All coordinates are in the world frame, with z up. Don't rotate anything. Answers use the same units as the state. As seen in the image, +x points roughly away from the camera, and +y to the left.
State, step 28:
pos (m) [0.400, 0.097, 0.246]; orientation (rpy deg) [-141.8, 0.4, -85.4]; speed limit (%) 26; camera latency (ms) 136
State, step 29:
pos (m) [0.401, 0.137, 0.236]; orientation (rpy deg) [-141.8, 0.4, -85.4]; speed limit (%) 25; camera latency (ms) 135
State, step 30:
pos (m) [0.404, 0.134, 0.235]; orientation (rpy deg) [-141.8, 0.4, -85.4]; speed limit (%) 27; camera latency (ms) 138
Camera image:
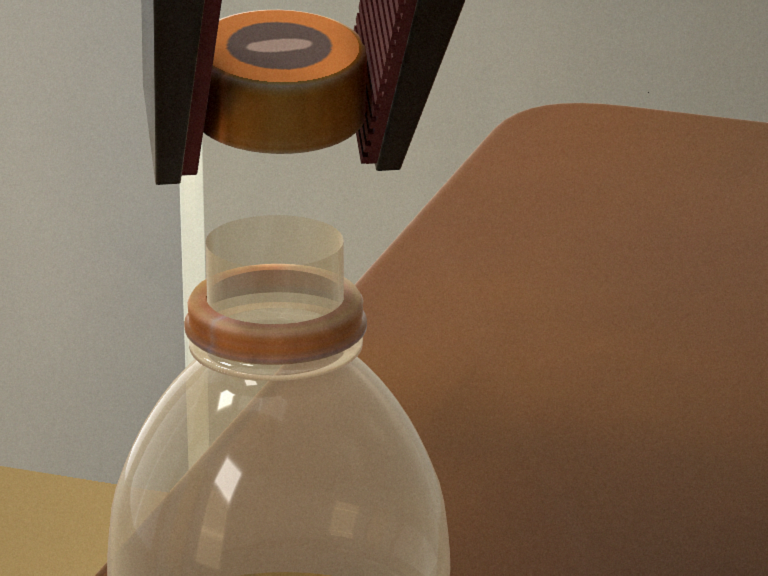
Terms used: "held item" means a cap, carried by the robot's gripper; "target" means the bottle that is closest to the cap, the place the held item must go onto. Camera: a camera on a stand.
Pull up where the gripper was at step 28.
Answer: [0.400, 0.097, 0.246]

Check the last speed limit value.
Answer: 27%

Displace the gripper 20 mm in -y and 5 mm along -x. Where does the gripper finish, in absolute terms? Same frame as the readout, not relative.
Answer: [0.399, 0.114, 0.235]
